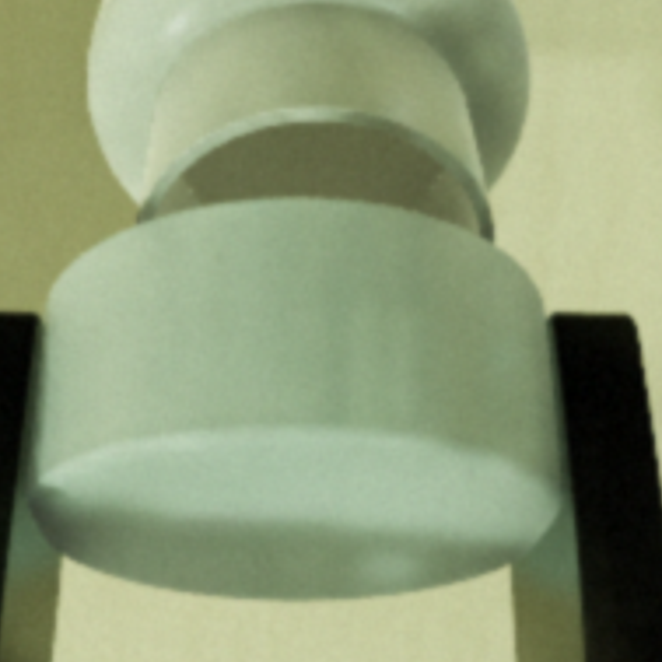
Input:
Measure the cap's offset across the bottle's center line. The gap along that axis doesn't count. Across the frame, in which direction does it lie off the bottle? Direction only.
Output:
left

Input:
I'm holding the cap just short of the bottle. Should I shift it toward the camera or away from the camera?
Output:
I should shift it toward the camera.

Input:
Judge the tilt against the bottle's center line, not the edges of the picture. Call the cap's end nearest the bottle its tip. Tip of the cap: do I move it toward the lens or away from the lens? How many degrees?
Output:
Away from the lens, 15°
